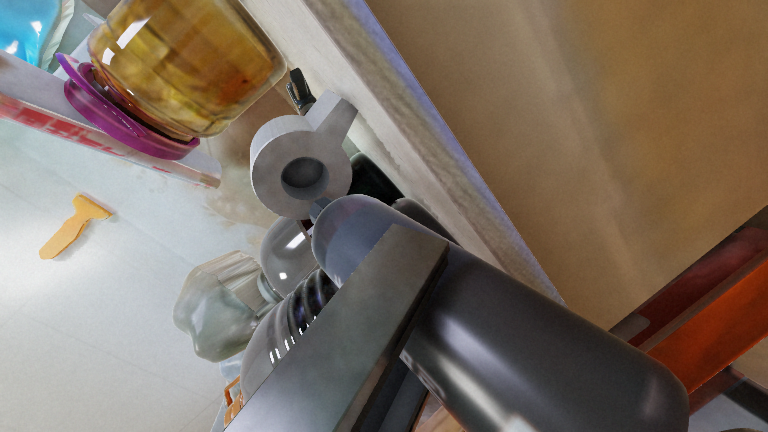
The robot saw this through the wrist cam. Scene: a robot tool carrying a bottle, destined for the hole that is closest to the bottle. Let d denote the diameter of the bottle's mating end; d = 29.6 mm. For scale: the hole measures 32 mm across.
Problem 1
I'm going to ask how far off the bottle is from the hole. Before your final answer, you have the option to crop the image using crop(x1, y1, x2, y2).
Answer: crop(200, 120, 390, 310)
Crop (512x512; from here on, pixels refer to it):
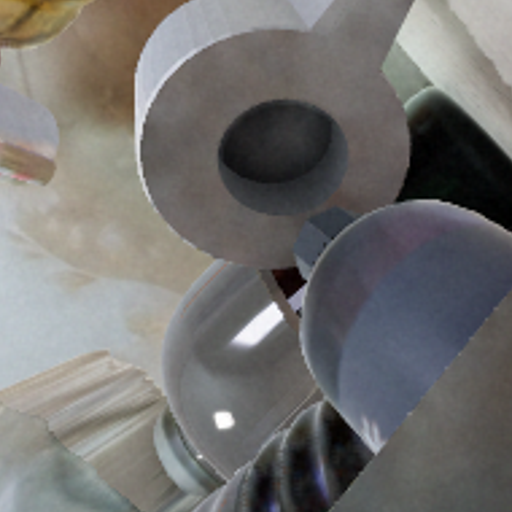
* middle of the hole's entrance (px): (285, 160)
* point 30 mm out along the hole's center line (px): (310, 218)
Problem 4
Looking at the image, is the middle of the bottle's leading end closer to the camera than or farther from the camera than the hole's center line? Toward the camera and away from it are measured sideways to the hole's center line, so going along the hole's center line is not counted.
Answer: farther
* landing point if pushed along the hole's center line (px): (315, 207)
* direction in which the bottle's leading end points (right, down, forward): [-0.65, -0.41, 0.64]
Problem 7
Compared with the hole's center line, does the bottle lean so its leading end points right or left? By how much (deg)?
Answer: 16 deg left
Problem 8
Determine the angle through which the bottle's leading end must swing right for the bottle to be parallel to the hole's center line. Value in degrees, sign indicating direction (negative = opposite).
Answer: 16
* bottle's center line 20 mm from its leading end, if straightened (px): (352, 291)
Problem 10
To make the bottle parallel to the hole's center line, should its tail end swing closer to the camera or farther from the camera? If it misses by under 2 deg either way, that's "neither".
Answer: neither
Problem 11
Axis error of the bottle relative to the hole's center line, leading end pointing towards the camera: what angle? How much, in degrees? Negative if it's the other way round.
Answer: 0
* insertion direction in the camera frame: [-0.42, -0.54, 0.73]
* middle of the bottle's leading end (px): (331, 245)
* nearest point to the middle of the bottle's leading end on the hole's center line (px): (301, 196)
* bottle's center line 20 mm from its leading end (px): (374, 279)
